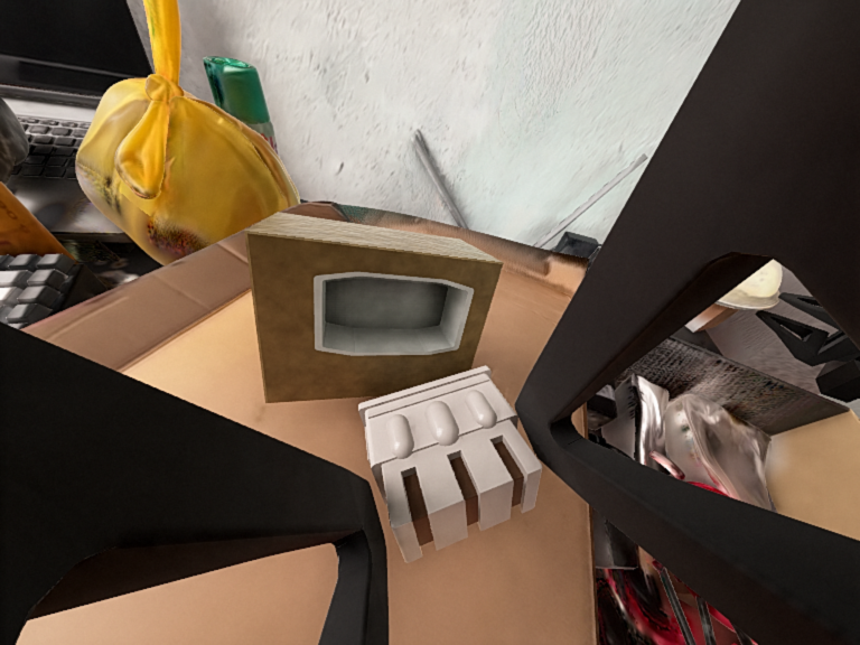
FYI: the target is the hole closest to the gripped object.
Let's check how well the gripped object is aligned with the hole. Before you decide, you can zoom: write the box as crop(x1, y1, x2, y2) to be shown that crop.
crop(230, 170, 590, 530)
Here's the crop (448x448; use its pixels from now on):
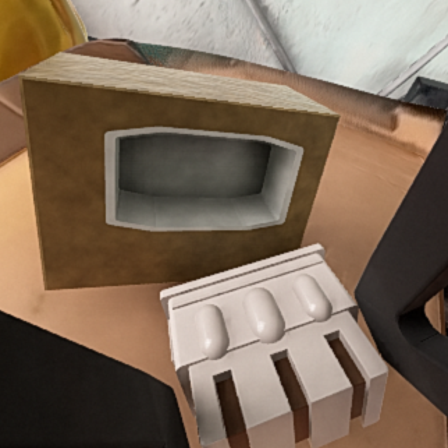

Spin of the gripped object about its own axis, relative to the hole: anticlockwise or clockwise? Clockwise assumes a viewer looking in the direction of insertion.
Anticlockwise

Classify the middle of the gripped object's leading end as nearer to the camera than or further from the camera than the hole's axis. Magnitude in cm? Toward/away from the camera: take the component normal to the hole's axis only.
Further, 2.9 cm

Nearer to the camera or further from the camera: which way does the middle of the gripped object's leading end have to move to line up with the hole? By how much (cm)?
Nearer, 2.9 cm

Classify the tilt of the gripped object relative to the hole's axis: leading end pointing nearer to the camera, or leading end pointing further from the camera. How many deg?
0°
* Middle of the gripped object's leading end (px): (248, 293)
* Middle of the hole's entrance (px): (208, 184)
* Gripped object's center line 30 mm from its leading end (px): (293, 407)
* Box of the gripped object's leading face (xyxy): [158, 242, 320, 343]
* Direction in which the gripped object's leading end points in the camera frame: [-0.29, -0.47, 0.83]
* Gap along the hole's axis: 1.2 cm
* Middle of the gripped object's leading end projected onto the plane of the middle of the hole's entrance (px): (237, 265)
